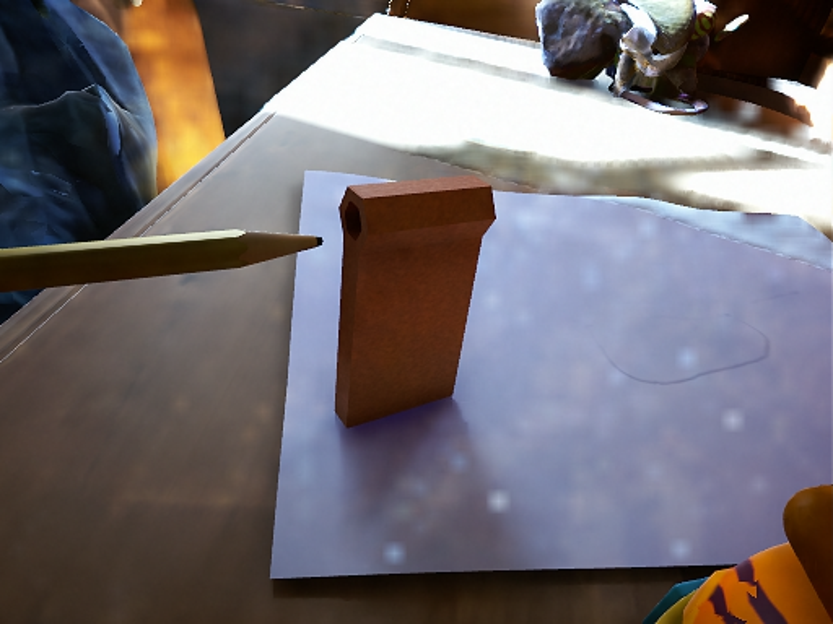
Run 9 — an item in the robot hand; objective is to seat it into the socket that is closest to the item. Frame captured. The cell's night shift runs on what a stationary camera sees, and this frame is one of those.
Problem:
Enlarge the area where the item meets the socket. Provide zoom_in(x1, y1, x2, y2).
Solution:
zoom_in(130, 110, 390, 370)
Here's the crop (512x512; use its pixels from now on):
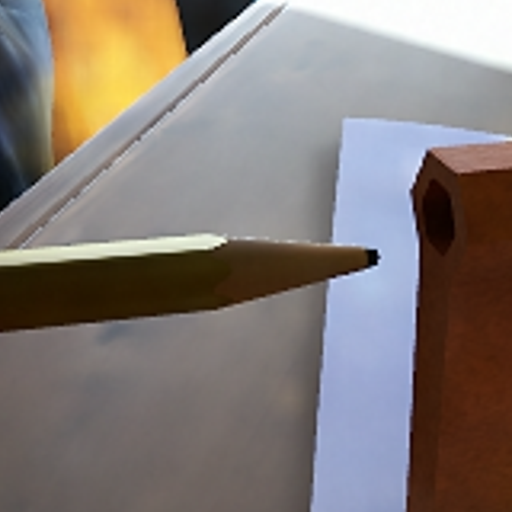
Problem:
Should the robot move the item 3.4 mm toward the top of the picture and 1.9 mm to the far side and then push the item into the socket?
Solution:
Not yet. Swing the item's rear end 10° to the near side, pivoting on its leading end. Then make that move, and slide it straight in.
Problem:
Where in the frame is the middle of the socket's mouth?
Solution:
(438, 217)
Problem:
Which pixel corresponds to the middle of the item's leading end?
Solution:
(379, 256)
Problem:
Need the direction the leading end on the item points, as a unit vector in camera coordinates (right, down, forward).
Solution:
[0.93, -0.13, 0.34]
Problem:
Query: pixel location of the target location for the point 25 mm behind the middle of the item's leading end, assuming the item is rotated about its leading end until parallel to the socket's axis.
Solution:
(135, 288)
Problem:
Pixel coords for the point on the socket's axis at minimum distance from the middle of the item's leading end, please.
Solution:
(368, 225)
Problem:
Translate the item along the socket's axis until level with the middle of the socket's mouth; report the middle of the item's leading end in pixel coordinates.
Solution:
(449, 247)
